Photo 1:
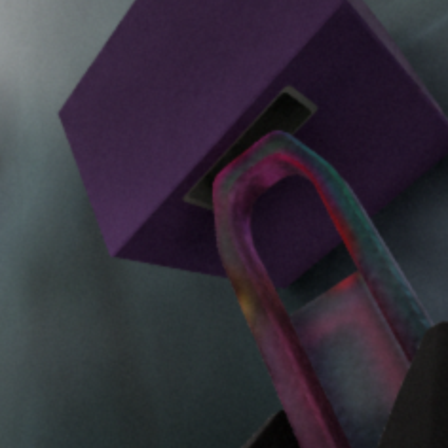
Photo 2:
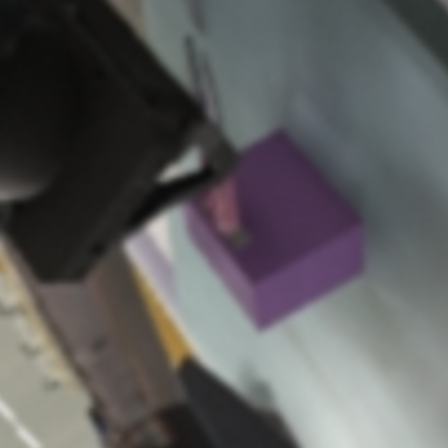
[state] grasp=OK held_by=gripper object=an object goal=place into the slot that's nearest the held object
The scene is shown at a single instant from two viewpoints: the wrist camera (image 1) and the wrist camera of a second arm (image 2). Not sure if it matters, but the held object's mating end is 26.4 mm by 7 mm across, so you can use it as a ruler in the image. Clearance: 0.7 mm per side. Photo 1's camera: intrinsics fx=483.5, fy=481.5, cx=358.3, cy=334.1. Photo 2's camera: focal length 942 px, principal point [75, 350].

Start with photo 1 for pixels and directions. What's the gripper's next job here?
Roll the object 10.9° counterclockwise, as seen from its rear end. Then slide it straight in.
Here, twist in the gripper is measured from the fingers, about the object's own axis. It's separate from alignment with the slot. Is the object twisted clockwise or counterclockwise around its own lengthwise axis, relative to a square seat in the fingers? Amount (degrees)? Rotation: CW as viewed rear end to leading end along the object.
Clockwise, 13.9°
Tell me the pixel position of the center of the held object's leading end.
[253, 159]
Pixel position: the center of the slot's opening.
[248, 155]
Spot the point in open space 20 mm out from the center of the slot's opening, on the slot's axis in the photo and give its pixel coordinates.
[290, 238]
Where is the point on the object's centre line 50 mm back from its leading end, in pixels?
[372, 392]
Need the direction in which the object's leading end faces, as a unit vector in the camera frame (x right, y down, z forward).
[-0.44, -0.85, 0.30]
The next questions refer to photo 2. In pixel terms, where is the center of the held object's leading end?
[224, 219]
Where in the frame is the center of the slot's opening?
[224, 221]
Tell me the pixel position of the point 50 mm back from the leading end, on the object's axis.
[210, 146]
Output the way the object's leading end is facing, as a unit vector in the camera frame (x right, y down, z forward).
[0.25, 0.46, 0.85]
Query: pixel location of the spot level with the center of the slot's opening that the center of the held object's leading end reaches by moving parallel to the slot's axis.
[225, 220]
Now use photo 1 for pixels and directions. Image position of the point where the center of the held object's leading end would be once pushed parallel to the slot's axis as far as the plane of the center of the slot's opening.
[250, 155]
